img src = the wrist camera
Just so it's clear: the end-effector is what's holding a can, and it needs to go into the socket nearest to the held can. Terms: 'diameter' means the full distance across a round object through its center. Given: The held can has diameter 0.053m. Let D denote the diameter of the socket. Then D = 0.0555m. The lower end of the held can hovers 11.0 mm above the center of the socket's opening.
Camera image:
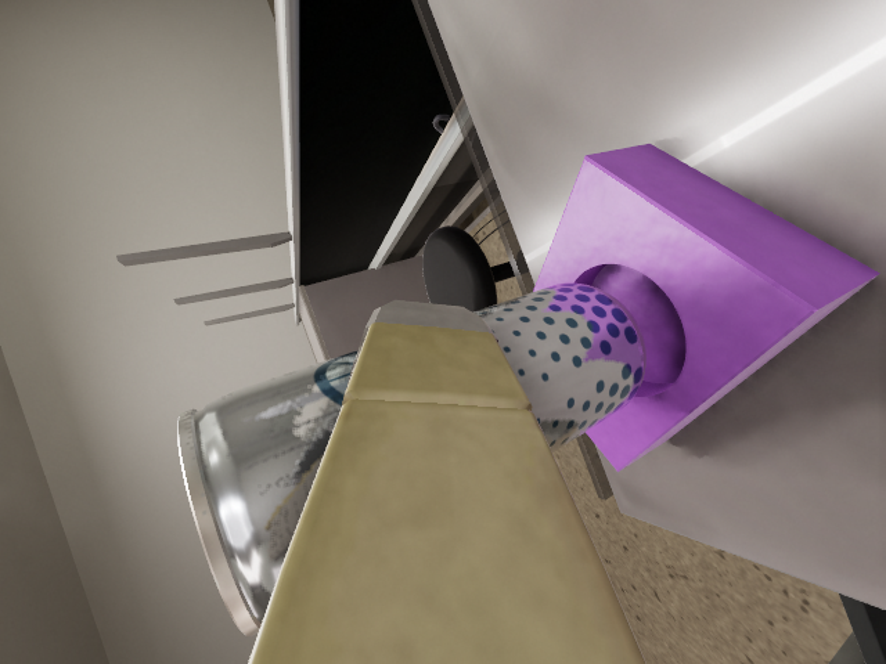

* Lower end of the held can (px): (591, 342)
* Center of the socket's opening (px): (616, 331)
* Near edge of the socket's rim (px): (674, 306)
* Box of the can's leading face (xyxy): [547, 285, 648, 397]
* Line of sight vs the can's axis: 42.5 degrees
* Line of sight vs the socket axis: 45.0 degrees
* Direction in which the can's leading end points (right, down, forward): [0.83, -0.29, 0.48]
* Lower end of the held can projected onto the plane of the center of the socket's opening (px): (611, 334)

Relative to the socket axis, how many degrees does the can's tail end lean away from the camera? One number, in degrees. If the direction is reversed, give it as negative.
-6.1

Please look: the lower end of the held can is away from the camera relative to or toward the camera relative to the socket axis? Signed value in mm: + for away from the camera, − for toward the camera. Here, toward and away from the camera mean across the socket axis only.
3.2

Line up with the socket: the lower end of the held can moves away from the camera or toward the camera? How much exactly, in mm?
Toward, 3.2 mm
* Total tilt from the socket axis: 6.1 degrees
